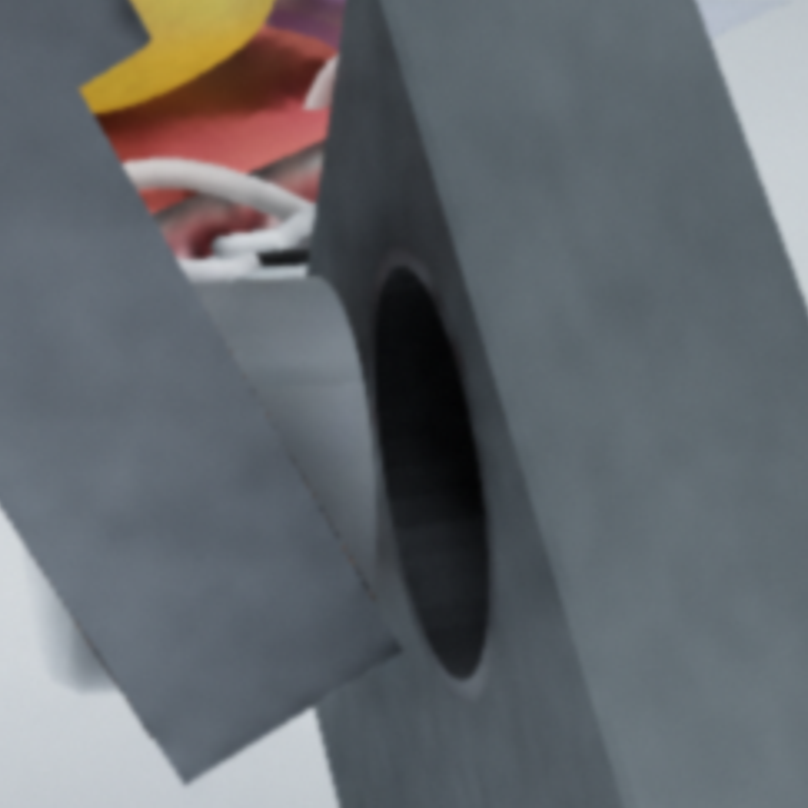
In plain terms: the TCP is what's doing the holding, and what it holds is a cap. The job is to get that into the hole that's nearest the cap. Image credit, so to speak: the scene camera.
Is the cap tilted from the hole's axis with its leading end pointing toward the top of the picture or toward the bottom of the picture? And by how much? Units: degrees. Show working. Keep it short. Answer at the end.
Leading end at [324, 477]
10 mm back along its center line: [173, 487]
If it were straight, that would be at [174, 501]
The difference has a component of 14.5 px toward the top of the picture
At about 15.56 px/mm, that's 14.5 / 15.56 = 0.9 mm
Its back end leans asin(0.9 / 10) = 5° that way, so its leading end points toward the bottom of the picture
Answer: 5° down
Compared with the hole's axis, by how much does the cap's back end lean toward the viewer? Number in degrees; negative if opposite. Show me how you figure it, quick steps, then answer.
If it were straight, the cap would be seen about 79° from end-on
It's seen about 76° from end-on
Its back end leans 79 - 76 = 3° toward the viewer, so its leading end points away from the viewer
Answer: 3
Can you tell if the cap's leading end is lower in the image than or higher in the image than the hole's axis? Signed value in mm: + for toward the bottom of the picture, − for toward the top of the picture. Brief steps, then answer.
Leading end at [324, 477], hole at [428, 475]
Gap along the axis ≈ 6.2 mm
Pushed straight in, it lands at [415, 462]
Its miss has a component of 14.0 px toward the top of the picture
Scale that way ≈ 15.41 px/mm
Offset = 14.0 / 15.41 = 0.9 mm
Answer: -0.9
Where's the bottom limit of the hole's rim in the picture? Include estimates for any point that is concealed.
[460, 681]
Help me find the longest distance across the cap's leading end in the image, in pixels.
399
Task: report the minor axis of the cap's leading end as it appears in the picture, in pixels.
93
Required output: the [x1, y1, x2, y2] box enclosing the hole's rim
[374, 266, 489, 680]
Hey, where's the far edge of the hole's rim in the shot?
[384, 481]
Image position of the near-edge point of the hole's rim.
[479, 467]
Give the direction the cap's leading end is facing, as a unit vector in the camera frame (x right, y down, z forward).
[0.97, -0.08, 0.22]
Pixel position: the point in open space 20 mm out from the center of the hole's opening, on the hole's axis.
[123, 524]
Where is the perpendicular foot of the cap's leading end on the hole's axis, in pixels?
[335, 490]
